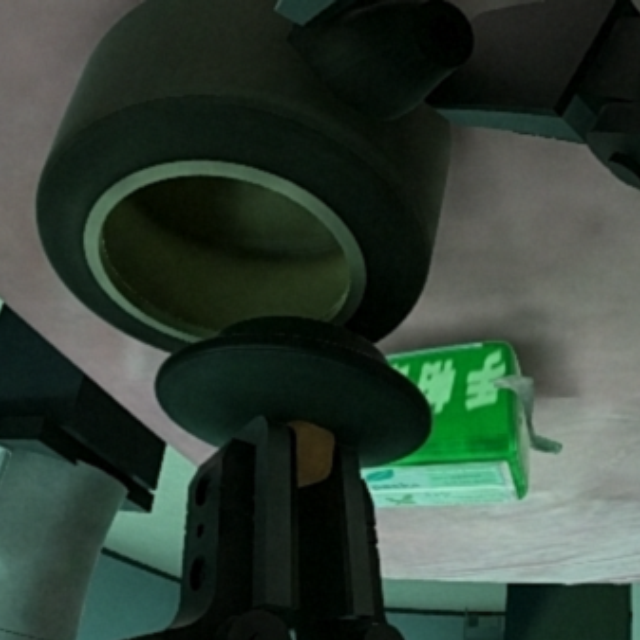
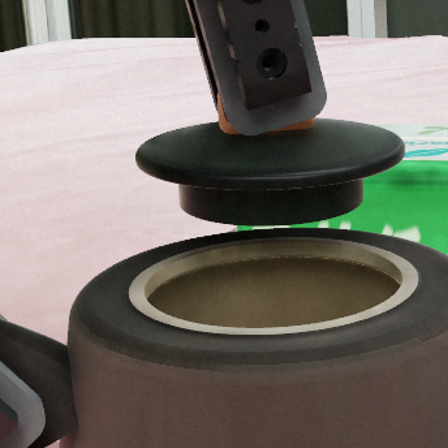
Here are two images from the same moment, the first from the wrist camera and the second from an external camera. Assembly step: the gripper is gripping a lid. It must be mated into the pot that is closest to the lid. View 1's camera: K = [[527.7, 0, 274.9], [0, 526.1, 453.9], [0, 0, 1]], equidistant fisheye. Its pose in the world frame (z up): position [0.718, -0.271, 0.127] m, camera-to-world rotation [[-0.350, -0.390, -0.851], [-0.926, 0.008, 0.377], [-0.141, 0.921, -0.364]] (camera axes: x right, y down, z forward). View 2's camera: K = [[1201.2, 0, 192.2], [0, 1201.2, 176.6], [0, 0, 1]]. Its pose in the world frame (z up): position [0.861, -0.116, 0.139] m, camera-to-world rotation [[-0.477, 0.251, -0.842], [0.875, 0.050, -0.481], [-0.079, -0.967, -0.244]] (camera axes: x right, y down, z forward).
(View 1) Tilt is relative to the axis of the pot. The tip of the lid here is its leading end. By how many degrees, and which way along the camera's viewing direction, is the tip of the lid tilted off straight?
1.6° toward the camera
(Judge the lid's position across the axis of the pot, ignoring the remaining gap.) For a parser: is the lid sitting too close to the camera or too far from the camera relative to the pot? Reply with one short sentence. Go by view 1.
It is too far from the camera.
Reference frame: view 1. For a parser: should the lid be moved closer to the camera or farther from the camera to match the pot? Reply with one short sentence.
It should be moved closer to the camera.
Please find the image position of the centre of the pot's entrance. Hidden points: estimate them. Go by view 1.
(220, 274)
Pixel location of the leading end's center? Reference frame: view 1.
(299, 369)
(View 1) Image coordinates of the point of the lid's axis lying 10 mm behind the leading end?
(292, 408)
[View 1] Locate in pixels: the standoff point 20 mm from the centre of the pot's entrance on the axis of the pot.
(200, 352)
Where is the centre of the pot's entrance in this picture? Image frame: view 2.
(272, 280)
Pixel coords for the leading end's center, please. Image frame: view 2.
(270, 200)
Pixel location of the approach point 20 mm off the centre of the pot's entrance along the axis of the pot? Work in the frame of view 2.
(265, 188)
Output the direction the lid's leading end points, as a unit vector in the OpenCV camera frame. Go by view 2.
[0.05, 0.97, 0.24]
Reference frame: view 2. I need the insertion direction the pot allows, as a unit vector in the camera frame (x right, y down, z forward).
[0.08, 0.97, 0.24]
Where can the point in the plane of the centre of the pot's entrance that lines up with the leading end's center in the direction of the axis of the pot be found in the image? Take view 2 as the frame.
(273, 242)
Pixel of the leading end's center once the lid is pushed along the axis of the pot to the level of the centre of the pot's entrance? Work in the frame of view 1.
(304, 333)
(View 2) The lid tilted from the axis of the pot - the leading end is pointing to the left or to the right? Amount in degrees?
1.8° left
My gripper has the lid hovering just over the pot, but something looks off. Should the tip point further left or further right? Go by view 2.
Further right.
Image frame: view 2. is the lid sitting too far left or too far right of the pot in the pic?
too far right
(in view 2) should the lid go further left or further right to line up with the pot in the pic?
further left
